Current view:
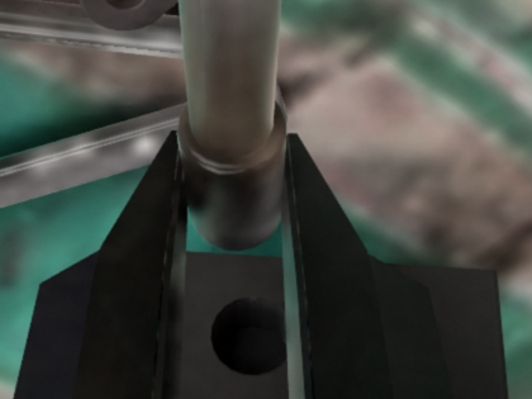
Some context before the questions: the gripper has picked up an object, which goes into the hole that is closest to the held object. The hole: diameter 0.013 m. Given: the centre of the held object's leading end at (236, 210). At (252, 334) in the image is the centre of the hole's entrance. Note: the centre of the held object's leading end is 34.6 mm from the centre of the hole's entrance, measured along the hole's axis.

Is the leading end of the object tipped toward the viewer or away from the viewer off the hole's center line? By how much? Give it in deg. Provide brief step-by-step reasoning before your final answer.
If it were straight, the object would be seen about 30° from end-on
It's seen about 24° from end-on
Its rear end leans 30 - 24 = 6° toward the viewer, so its leading end points away from the viewer
Final answer: Away, 6°

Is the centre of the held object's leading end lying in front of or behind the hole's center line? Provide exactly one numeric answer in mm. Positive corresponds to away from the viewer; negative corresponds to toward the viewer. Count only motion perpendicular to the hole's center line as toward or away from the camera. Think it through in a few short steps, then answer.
Leading end at (236, 210), hole at (252, 334)
Gap along the axis ≈ 34.6 mm
Pushed straight in, it lands at (239, 321)
Its miss has a component of 13.7 px away from the viewer
Scale that way ≈ 6.02 px/mm
Offset = 13.7 / 6.02 = 2.3 mm
Final answer: +2.3

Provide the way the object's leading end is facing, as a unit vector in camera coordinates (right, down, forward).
[0.03, 0.50, 0.86]
